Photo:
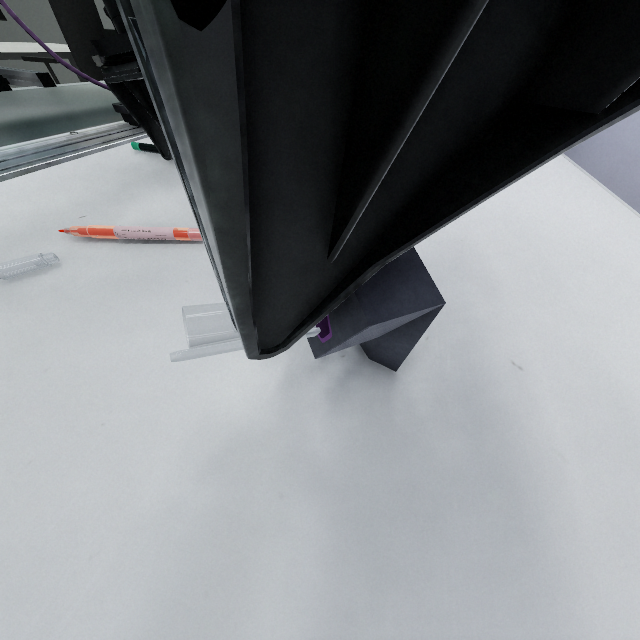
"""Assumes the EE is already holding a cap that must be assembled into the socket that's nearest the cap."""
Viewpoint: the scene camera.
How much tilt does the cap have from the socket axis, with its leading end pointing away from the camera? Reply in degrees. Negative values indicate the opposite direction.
3

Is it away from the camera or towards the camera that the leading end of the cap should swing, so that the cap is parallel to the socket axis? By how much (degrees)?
towards, 3°

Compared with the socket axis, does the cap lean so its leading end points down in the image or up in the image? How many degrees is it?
down, 4°

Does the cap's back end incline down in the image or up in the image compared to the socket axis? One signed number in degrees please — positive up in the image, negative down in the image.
4
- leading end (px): (311, 315)
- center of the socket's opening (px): (316, 313)
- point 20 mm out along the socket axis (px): (264, 325)
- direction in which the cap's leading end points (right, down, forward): [0.81, -0.14, 0.56]
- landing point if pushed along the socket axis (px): (315, 314)
